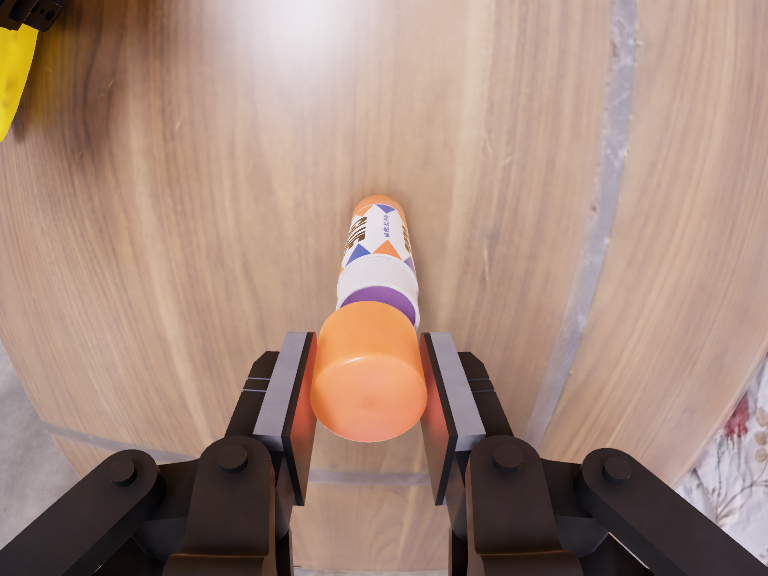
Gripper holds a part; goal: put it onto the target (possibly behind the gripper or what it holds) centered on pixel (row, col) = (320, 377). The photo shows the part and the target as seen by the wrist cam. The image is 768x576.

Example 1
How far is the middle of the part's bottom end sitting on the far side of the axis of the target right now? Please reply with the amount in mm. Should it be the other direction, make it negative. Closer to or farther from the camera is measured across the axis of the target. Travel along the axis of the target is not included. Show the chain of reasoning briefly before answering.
Leading end at (367, 345), target at (377, 320)
Gap along the axis ≈ 9.0 mm
Pushed straight on, it lands at (368, 327)
Its miss has a component of 6.5 px farther from the camera
Scale that way ≈ 2.87 px/mm
Offset = 6.5 / 2.87 = 2.3 mm
Answer: 2.3

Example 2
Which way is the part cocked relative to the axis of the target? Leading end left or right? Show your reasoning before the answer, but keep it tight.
Leading end at (367, 345)
20 mm back along its center line: (368, 390)
If it were straight, that would be at (365, 395)
The difference has a component of 3.0 px right
At about 4.31 px/mm, that's 3.0 / 4.31 = 0.7 mm
Its tail end leans asin(0.7 / 20) = 2° that way, so its leading end points left
Answer: left

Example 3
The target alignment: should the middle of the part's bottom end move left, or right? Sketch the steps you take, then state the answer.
Leading end at (367, 345), target at (377, 320)
Gap along the axis ≈ 9.0 mm
Pushed straight on, it lands at (368, 327)
Its miss has a component of 8.4 px left
Scale that way ≈ 3.43 px/mm
Offset = 8.4 / 3.43 = 2.4 mm
Answer: right

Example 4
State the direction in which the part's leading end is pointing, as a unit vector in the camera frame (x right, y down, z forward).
[-0.05, -0.40, 0.91]
